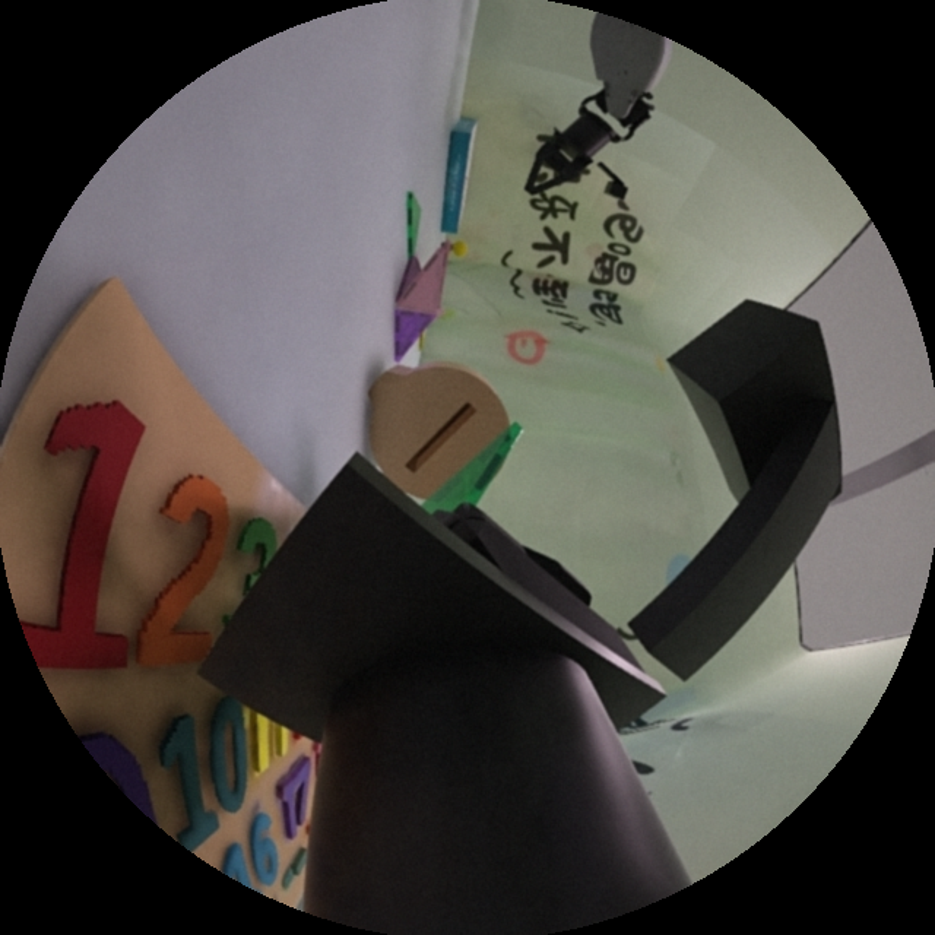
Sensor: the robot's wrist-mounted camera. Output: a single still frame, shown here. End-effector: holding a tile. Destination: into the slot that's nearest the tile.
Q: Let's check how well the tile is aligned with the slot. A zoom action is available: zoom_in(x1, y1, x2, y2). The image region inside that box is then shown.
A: zoom_in(390, 340, 650, 600)
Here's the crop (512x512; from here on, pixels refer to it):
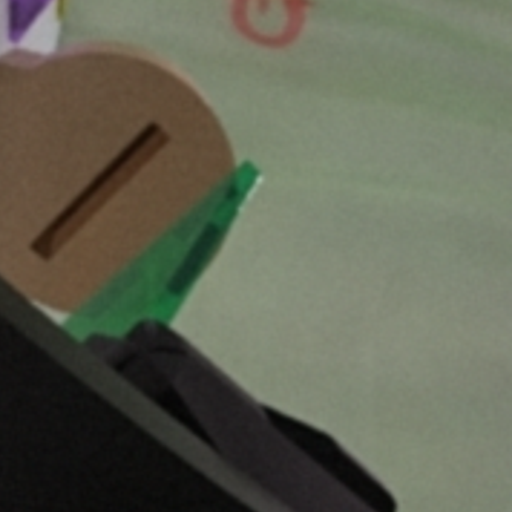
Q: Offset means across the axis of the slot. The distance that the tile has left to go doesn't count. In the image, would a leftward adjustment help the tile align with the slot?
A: Yes
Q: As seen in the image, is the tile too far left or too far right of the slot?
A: Too far right
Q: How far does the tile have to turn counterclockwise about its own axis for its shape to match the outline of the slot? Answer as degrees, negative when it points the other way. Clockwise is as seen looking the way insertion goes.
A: 1
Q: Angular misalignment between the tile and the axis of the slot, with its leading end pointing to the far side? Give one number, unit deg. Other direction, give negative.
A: -2
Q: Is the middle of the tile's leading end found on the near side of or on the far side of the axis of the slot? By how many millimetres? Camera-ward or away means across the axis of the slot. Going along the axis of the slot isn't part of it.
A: 16.3 mm to the near side
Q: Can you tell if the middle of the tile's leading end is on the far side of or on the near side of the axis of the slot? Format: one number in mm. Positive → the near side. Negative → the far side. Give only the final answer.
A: 16.3
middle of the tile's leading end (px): [155, 252]
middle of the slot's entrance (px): [97, 194]
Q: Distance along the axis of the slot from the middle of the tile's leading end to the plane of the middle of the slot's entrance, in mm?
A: Hard to tell from this far: about 85 to 112 mm. A closer look would help.
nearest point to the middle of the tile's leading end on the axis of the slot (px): [80, 302]
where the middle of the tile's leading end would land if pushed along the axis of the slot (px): [147, 158]
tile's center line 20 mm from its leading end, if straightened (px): [157, 285]
